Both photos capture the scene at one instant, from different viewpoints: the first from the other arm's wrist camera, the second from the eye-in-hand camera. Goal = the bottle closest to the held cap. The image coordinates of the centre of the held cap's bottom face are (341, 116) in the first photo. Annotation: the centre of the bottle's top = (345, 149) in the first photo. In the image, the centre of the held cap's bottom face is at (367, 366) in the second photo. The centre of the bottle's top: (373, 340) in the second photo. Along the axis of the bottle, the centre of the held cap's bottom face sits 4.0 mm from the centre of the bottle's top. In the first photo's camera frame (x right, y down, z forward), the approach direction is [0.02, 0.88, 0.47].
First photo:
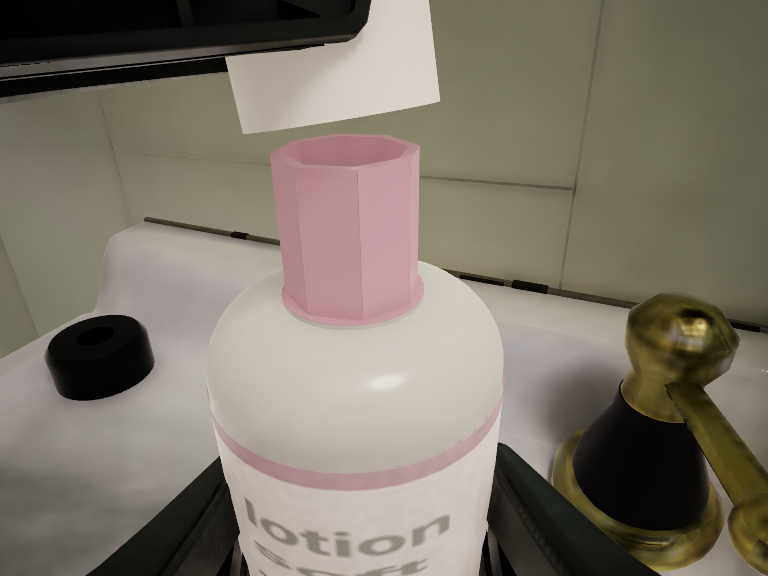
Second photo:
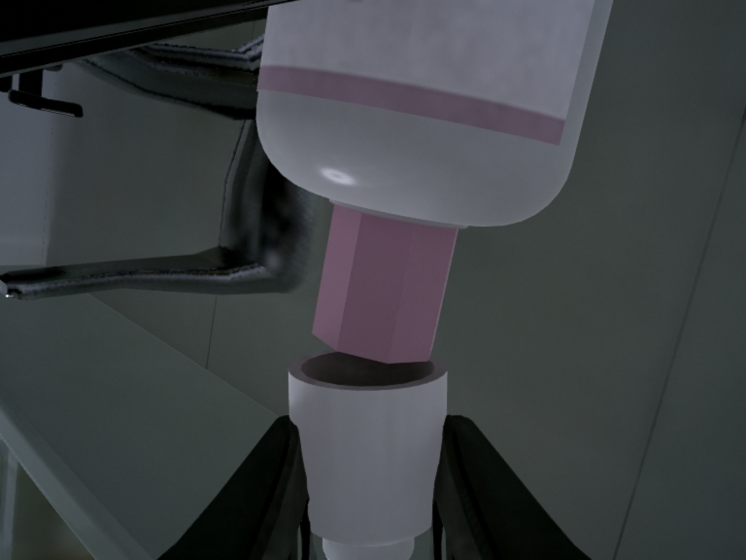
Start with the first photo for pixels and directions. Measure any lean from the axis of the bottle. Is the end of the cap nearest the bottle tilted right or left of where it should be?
right
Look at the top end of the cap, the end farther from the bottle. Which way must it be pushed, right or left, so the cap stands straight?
Right
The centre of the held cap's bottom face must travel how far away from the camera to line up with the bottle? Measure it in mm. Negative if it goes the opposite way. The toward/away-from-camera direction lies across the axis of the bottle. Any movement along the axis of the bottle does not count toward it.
0.2
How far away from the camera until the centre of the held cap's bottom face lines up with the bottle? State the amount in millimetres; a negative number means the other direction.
0.2
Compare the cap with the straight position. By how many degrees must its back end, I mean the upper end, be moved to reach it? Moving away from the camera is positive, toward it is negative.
-8.9°
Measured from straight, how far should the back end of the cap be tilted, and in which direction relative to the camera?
8.9°, toward the camera
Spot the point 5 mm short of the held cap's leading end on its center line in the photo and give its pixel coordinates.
(334, 72)
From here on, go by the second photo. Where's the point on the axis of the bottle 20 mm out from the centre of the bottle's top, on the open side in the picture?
(350, 462)
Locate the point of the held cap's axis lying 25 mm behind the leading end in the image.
(368, 523)
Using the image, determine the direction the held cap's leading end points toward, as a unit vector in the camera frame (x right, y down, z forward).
[0.00, -0.99, -0.14]
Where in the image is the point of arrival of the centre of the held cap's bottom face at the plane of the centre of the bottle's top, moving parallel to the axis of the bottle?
(372, 341)
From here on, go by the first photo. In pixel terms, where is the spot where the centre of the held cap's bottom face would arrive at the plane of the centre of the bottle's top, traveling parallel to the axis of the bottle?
(343, 149)
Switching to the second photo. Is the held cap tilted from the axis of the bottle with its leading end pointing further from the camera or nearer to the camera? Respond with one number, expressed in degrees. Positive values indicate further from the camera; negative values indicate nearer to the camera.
3.4
